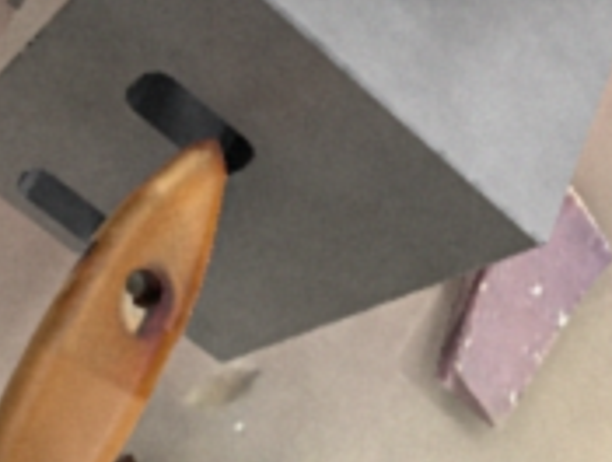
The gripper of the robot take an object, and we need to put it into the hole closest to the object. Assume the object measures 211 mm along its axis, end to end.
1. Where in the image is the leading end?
(212, 142)

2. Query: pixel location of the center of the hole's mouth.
(189, 125)

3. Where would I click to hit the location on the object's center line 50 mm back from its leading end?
(78, 390)

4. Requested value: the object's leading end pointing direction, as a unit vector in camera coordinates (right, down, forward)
[0.45, -0.83, 0.35]

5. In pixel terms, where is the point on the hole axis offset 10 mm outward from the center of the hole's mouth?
(165, 169)

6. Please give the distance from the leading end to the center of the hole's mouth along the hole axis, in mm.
2.4 mm

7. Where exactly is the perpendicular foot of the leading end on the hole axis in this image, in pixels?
(183, 135)

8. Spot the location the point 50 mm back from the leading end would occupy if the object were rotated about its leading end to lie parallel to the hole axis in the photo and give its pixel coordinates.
(83, 389)

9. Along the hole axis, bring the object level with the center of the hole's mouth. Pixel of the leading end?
(217, 132)

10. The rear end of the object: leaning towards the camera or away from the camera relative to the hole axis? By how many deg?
away, 1°

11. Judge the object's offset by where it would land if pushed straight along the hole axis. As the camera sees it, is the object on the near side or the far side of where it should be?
the near side

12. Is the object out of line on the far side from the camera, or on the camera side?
On the camera side, 1.9 mm.
